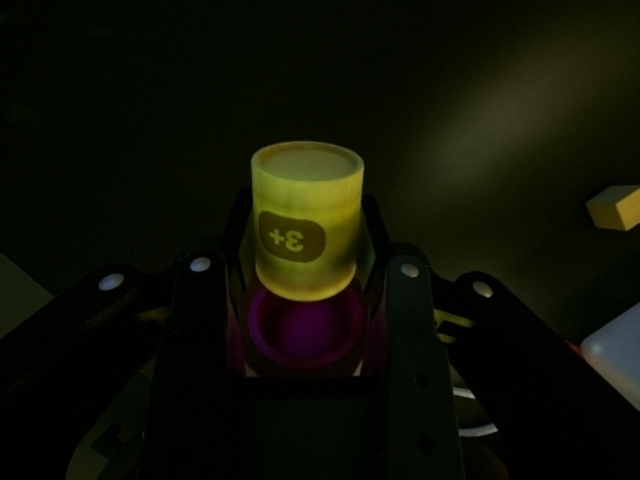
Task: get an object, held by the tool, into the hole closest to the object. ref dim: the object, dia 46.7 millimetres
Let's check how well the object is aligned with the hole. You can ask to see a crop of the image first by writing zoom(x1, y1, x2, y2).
zoom(120, 90, 460, 430)
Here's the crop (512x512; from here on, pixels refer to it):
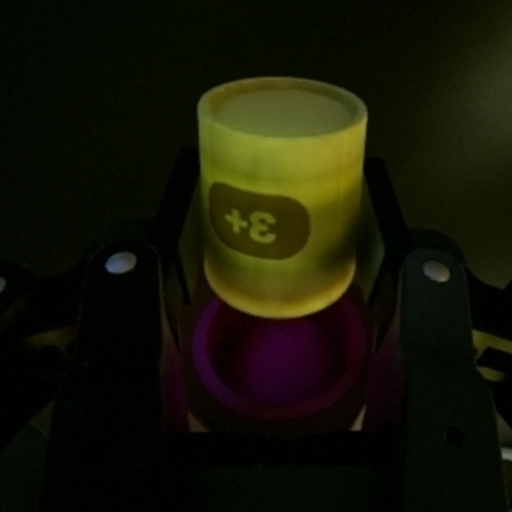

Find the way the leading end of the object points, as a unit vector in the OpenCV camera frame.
[-0.05, 0.77, 0.63]

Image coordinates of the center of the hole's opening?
(280, 331)

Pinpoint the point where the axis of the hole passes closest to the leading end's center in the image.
(280, 273)

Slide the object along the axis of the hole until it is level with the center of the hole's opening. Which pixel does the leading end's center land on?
(280, 314)

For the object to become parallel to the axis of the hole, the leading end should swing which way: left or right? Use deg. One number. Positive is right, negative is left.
1

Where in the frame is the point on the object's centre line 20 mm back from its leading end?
(281, 204)

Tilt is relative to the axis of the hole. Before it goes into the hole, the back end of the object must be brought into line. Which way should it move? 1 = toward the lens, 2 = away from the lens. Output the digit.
2

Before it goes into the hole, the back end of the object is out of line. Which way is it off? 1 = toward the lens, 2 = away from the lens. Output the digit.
1

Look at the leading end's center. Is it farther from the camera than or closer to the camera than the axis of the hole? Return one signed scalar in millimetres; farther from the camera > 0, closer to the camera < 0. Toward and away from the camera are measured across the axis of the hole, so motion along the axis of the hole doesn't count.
7.5

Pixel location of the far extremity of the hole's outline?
(280, 278)

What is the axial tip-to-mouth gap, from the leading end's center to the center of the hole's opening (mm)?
27.9

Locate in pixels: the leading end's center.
(280, 256)

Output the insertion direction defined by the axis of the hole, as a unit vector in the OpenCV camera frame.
[-0.03, 0.80, 0.60]
